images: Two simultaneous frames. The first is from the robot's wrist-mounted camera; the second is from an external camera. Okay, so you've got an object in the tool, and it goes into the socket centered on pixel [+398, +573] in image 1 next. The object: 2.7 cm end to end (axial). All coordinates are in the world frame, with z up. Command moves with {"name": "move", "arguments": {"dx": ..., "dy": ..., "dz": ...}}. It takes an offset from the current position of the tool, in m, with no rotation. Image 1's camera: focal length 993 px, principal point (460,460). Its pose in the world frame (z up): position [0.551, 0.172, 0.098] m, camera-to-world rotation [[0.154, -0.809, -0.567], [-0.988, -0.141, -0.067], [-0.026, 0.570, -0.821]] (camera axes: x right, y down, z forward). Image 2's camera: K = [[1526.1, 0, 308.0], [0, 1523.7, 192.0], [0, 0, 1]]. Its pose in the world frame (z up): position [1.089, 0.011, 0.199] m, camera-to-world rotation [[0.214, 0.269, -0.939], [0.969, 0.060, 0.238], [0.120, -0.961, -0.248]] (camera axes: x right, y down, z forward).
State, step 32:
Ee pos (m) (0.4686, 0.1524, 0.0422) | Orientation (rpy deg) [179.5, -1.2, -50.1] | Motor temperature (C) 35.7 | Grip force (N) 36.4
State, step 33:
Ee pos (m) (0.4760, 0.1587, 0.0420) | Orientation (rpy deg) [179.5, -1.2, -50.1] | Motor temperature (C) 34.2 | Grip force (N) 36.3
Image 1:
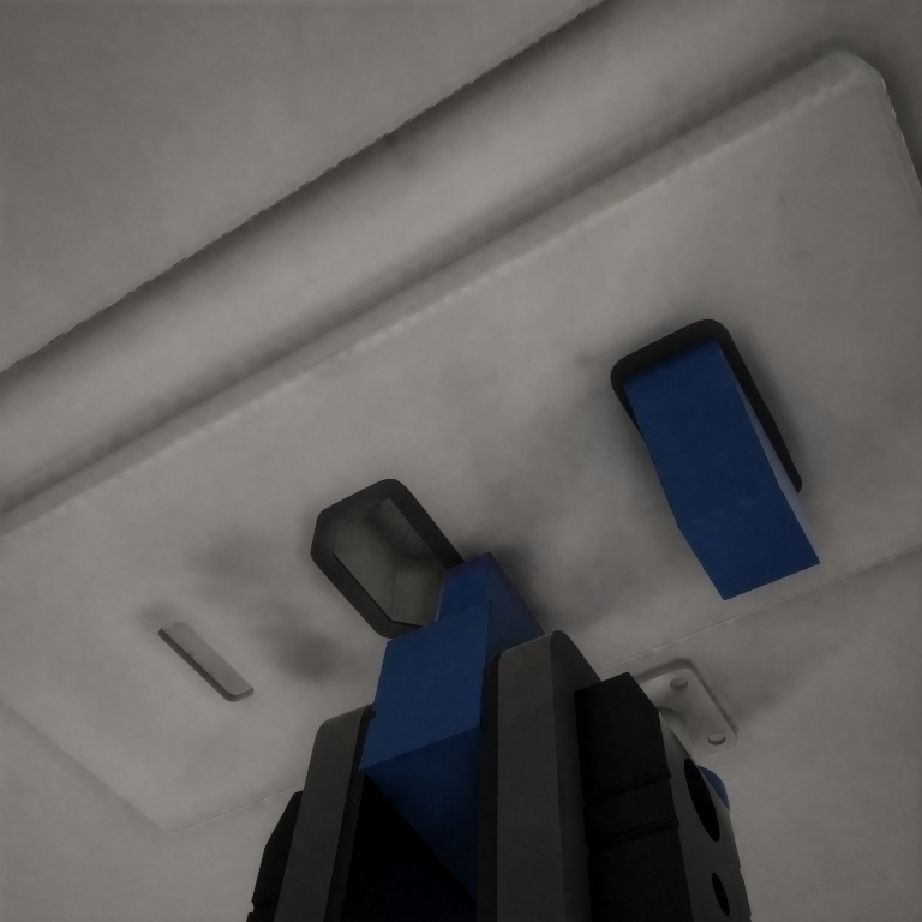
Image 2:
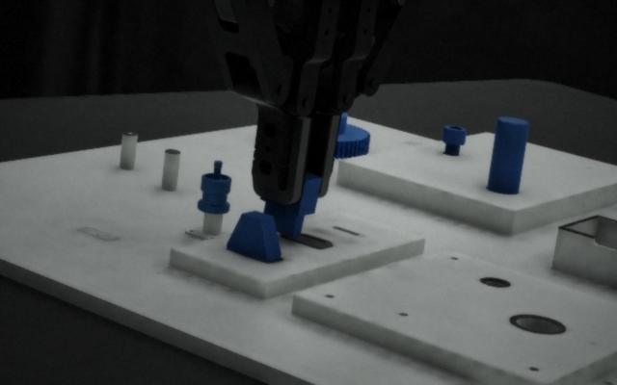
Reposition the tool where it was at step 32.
{"name": "move", "arguments": {"dx": -0.0074, "dy": -0.0063, "dz": 0.0002}}
